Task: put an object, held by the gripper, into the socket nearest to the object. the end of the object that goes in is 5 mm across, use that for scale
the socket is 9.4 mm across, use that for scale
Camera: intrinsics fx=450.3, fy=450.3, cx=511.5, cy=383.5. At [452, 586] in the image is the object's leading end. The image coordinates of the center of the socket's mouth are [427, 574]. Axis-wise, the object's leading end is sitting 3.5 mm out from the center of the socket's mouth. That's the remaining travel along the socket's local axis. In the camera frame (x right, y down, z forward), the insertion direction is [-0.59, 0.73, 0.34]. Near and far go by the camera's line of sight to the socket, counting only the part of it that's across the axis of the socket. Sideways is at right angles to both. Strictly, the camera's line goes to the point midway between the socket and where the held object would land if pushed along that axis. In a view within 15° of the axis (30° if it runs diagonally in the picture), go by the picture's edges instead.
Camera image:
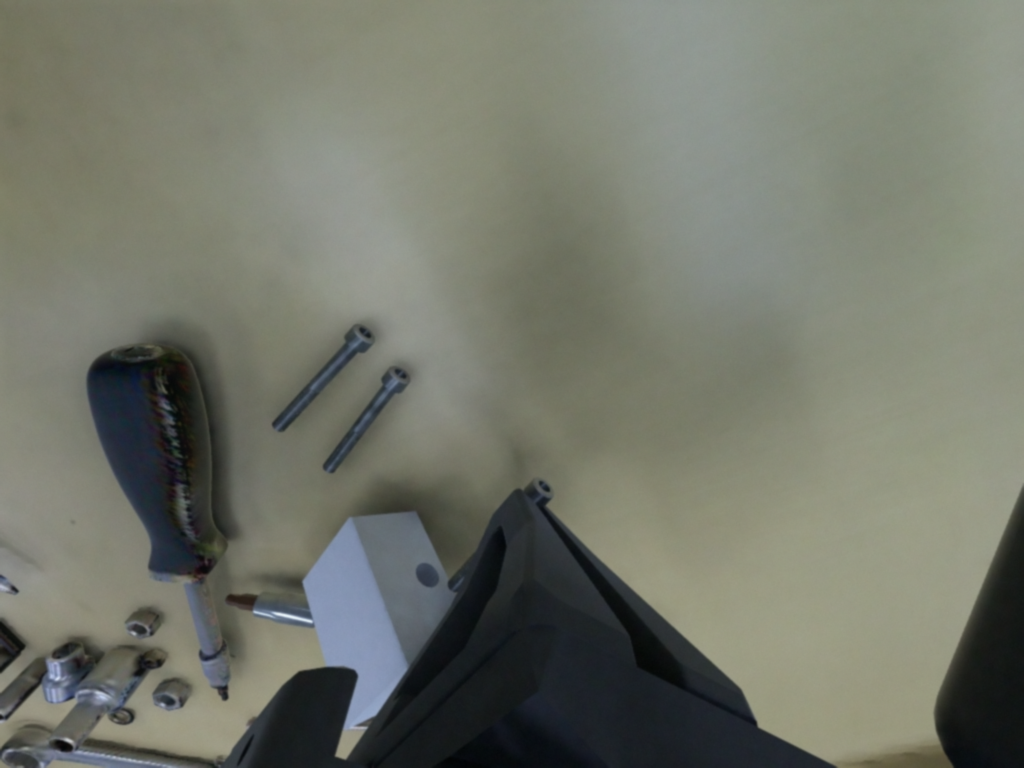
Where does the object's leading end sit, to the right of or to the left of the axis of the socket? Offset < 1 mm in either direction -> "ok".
right
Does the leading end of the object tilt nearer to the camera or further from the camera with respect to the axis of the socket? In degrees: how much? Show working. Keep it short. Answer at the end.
Leading end at [452, 586]
50 mm back along its center line: [540, 490]
If it were straight, that would be at [541, 492]
The difference has a component of 1.4 px further from the camera
At about 1.54 px/mm, that's 1.4 / 1.54 = 0.9 mm
Its rear end leans asin(0.9 / 50) = 1° that way, so its leading end points nearer to the camera
So: 1° nearer
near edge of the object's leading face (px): [449, 590]
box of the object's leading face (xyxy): [446, 580, 458, 593]
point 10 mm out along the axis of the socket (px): [442, 557]
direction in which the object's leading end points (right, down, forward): [-0.59, 0.74, 0.33]
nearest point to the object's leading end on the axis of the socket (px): [432, 569]
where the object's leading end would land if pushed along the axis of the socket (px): [447, 592]
